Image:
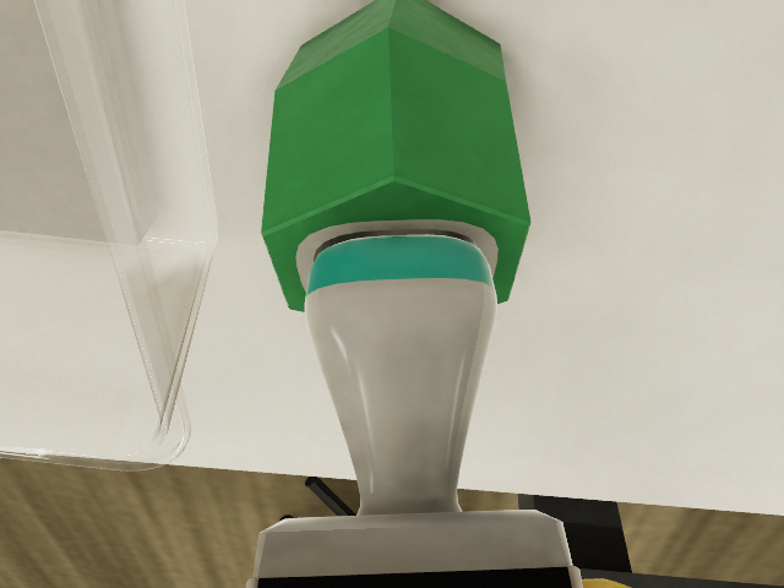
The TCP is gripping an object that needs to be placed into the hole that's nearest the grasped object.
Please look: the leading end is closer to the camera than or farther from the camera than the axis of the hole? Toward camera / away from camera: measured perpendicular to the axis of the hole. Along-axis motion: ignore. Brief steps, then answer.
Leading end at [398, 256], hole at [397, 272]
Gap along the axis ≈ 4.9 mm
Pushed straight in, it lands at [397, 230]
Its miss has a component of 41.7 px closer to the camera
Scale that way ≈ 3.37 px/mm
Offset = 41.7 / 3.37 = 12.4 mm
Answer: closer

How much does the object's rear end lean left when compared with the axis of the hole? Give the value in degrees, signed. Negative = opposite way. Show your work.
Leading end at [398, 256]
30 mm back along its center line: [406, 457]
If it were straight, that would be at [406, 451]
The difference has a component of 0.5 px right
At about 7.62 px/mm, that's 0.5 / 7.62 = 0.1 mm
Its rear end leans asin(0.1 / 30) = 0° that way
Answer: 0

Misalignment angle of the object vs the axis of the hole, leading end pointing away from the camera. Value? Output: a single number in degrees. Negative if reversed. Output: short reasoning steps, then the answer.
If it were straight, the object would be seen about 57° from end-on
It's seen about 64° from end-on
Its rear end leans 64 - 57 = 7° farther from the camera, so its leading end points closer to the camera
Answer: -7
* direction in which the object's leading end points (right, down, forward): [-0.03, -0.93, 0.38]
